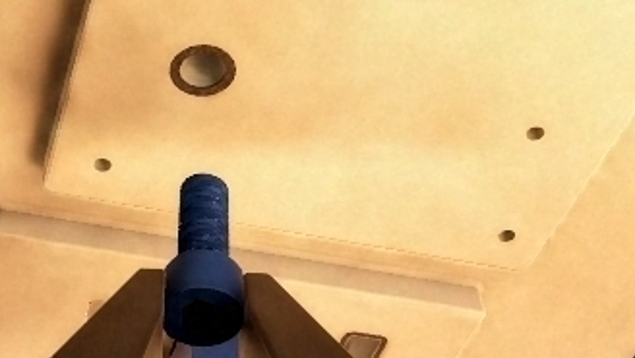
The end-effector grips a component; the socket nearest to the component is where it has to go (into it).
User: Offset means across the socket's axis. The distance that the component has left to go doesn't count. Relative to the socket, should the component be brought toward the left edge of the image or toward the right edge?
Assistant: It should be brought toward the right edge.
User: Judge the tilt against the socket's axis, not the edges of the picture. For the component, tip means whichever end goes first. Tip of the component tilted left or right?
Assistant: Right
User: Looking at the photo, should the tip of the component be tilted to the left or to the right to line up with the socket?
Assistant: To the left.
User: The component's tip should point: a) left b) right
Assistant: a
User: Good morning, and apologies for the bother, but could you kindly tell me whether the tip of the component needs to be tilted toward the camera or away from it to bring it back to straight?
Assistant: Toward
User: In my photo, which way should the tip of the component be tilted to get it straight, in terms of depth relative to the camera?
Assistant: Toward the camera
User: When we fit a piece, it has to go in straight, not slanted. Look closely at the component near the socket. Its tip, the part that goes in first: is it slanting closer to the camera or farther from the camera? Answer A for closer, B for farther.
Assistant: B
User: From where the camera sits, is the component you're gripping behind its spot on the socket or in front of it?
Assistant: In front
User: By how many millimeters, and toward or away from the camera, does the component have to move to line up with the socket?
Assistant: 3 mm away from the camera.
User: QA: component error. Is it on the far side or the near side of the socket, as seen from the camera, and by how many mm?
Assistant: Near side, 3 mm
